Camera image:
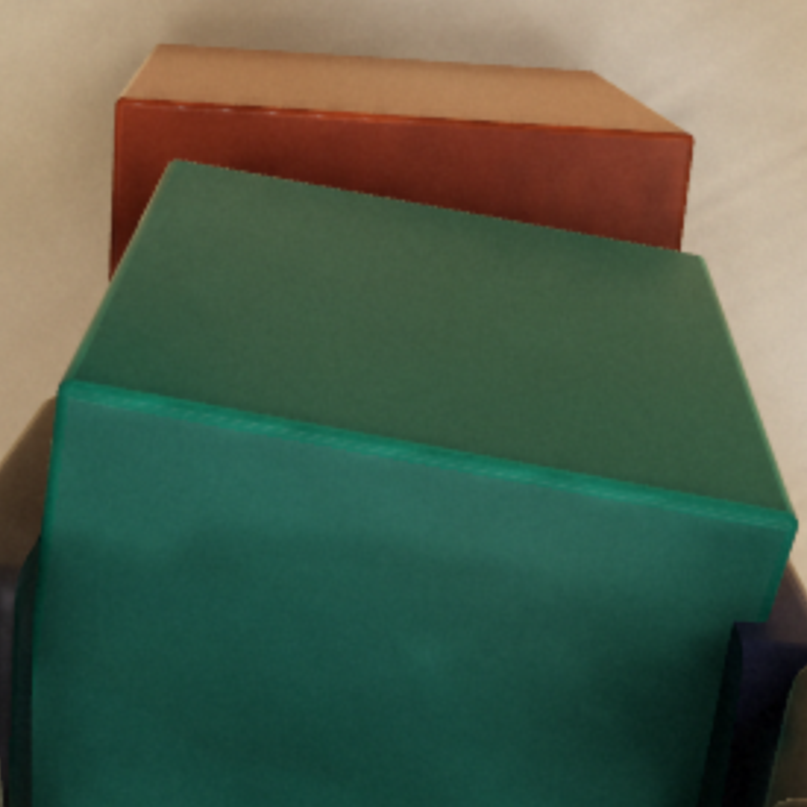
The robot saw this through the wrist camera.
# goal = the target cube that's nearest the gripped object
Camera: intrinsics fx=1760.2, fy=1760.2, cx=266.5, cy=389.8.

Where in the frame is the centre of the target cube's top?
[383, 398]

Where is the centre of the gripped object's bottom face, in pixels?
[387, 444]

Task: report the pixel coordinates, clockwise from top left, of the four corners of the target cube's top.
[112, 95], [700, 132], [630, 673], [92, 642]

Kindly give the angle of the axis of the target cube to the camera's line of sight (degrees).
16.9 degrees

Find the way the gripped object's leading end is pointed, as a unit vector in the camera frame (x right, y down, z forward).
[0.09, -0.42, 0.90]

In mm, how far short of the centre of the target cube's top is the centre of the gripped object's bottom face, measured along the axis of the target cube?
5.1 mm

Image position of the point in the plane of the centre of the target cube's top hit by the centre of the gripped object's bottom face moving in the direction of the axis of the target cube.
[384, 427]

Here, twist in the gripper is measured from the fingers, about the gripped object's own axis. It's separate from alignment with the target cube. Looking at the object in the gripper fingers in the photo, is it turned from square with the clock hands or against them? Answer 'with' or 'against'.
with

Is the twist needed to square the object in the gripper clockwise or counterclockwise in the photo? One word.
counterclockwise

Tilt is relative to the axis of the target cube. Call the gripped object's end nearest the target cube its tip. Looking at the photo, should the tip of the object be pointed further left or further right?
It should be pointed further left.

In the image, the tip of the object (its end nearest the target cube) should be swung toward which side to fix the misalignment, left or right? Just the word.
left

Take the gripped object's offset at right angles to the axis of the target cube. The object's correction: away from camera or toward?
Toward the camera.

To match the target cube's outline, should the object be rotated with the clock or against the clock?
against

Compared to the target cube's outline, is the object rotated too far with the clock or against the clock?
with

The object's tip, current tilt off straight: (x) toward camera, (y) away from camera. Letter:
x

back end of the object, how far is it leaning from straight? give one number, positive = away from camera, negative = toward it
+7.5°

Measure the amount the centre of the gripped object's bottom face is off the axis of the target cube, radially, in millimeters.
2.7 mm
